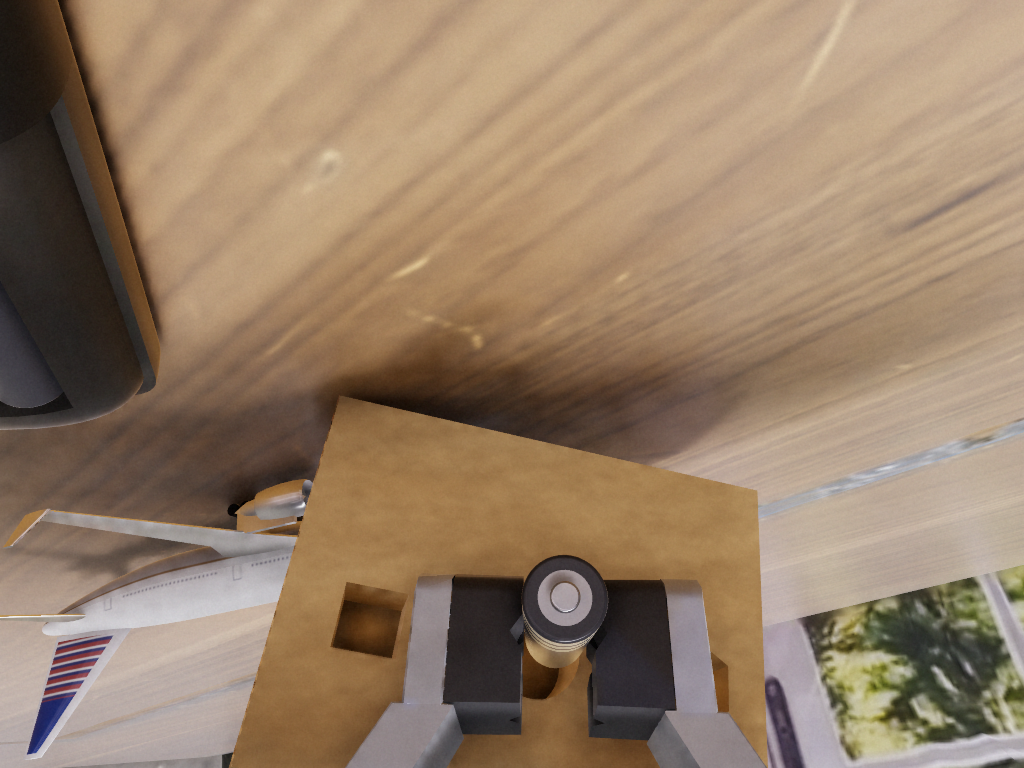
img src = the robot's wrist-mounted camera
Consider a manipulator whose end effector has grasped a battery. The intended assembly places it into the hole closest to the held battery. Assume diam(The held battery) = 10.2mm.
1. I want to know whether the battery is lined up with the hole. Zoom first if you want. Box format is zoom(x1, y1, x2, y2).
zoom(450, 508, 710, 768)
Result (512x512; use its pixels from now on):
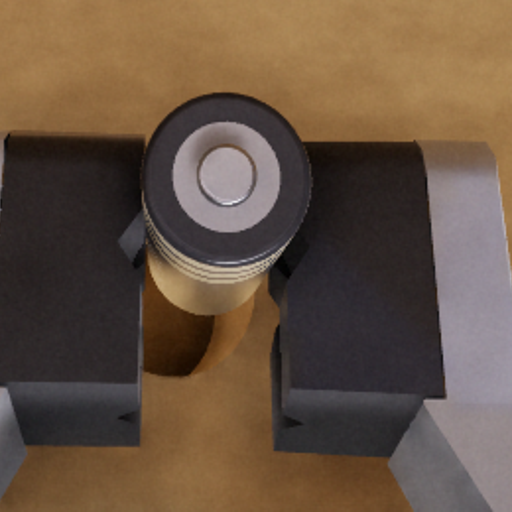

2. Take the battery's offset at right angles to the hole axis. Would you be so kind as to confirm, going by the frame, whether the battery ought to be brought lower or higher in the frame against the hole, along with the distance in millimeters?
Lower, 0.8 mm

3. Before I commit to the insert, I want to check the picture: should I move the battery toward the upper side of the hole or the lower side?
Move it toward the lower side in the picture.

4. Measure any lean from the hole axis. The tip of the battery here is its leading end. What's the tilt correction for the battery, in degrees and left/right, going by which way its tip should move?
14° left

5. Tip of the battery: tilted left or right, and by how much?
Right by 14°

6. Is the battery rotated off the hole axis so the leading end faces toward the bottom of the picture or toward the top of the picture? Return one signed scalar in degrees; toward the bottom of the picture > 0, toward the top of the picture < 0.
-5

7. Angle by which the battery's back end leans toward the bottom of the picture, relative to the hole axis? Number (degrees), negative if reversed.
5

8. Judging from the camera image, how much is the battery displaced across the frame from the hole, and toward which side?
0.6 mm toward the right

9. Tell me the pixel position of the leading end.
(206, 252)

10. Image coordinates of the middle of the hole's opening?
(170, 282)

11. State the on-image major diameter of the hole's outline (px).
184 px

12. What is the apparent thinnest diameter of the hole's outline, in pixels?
167 px

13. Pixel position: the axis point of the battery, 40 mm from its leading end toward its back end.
(223, 184)

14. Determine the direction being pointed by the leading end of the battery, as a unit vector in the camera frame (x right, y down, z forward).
[0.03, 0.41, 0.91]

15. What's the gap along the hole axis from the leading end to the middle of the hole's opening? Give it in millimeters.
10.0 mm

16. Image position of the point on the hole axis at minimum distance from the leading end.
(199, 261)

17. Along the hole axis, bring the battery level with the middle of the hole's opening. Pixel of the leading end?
(177, 274)

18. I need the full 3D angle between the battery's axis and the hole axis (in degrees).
15°
